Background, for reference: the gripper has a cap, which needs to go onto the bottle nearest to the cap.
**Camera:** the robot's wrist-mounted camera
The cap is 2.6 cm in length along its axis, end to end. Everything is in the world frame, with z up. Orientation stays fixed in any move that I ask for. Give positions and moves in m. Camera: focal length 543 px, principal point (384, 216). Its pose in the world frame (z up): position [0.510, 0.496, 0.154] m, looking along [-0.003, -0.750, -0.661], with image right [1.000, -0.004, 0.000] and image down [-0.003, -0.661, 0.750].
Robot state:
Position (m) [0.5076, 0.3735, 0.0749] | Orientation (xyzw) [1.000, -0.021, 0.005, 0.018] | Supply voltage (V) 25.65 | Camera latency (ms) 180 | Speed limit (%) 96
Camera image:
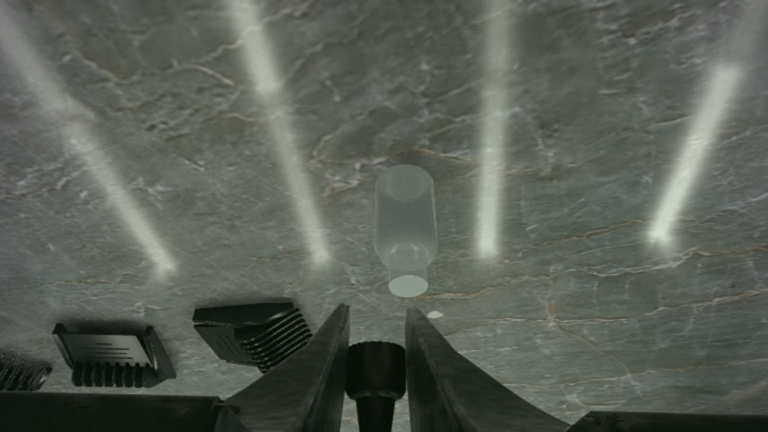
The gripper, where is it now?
[0.5076, 0.3735, 0.0749]

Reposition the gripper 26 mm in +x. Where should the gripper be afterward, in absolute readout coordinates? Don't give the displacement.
[0.5336, 0.3735, 0.0749]

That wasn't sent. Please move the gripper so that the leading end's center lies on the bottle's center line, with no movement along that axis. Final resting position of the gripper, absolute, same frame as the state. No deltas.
[0.5169, 0.3680, 0.0749]
